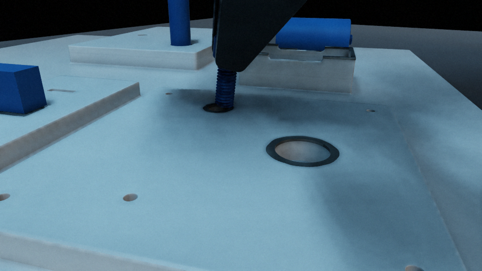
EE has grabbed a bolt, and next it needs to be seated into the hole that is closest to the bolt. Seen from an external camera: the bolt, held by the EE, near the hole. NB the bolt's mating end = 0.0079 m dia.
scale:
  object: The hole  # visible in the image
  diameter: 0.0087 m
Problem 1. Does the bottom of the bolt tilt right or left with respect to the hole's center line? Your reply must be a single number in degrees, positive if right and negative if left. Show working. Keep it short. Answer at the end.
Bottom at (224, 103)
10 mm back along its center line: (226, 81)
If it were straight, that would be at (223, 80)
The difference has a component of 2.3 px right
At about 2.45 px/mm, that's 2.3 / 2.45 = 0.9 mm
Its top leans asin(0.9 / 10) = 5° that way, so its bottom points left
Final answer: -5
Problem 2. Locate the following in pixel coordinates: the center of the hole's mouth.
(218, 107)
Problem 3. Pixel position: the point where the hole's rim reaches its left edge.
(207, 107)
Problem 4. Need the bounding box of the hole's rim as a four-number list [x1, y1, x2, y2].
[207, 104, 229, 111]
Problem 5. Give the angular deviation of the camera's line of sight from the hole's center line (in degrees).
71°
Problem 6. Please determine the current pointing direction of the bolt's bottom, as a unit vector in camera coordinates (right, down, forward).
[-0.11, 0.87, 0.48]
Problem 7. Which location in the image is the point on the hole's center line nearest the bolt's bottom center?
(218, 105)
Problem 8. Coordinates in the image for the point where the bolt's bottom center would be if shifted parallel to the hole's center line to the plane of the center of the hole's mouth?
(224, 105)
